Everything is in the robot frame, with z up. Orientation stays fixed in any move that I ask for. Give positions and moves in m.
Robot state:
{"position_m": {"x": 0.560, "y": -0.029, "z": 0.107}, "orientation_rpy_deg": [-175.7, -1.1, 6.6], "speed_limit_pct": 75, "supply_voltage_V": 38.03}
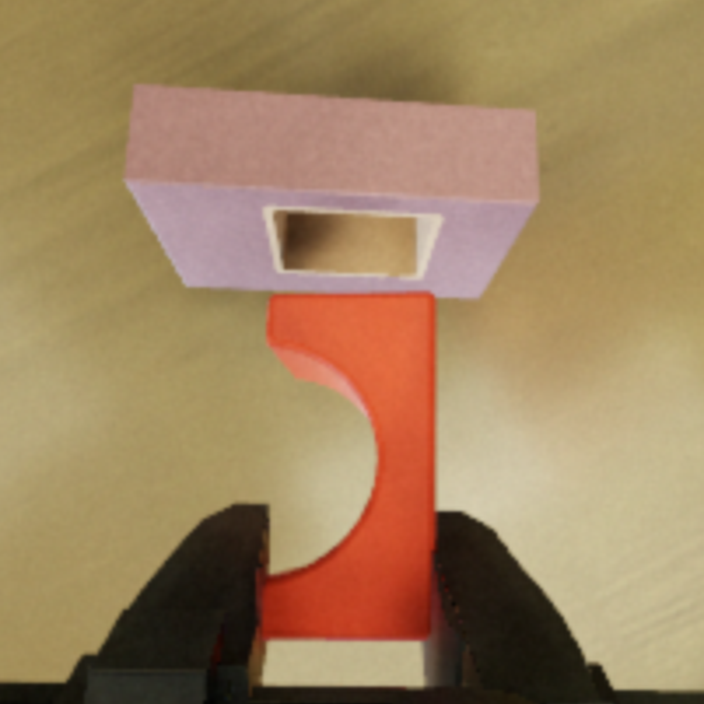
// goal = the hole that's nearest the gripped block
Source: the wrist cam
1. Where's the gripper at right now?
{"x": 0.560, "y": -0.029, "z": 0.107}
